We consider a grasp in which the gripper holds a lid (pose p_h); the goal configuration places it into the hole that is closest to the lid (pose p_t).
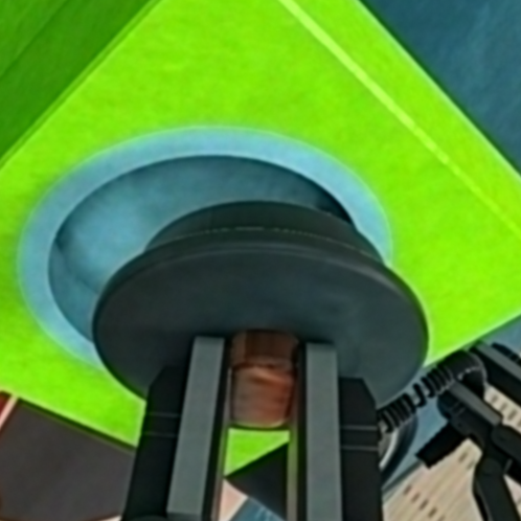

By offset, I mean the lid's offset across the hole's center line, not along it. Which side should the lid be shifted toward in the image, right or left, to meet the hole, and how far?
Left, 10.7 mm
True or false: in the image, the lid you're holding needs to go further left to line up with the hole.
True
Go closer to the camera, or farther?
Farther.
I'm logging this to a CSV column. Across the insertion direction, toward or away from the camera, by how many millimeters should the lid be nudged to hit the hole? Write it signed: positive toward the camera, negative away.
-2.0
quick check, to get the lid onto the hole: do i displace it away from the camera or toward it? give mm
away from the camera, 2.0 mm
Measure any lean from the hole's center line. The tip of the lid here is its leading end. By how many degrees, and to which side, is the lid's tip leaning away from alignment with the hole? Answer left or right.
8 degrees, right
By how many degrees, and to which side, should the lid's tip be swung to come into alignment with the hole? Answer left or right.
8 degrees, left
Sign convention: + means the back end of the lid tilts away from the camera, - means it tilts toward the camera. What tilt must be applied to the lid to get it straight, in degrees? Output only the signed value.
-4
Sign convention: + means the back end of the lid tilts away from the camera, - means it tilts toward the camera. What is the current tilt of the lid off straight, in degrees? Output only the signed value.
+4
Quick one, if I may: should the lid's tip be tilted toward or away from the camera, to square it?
Away
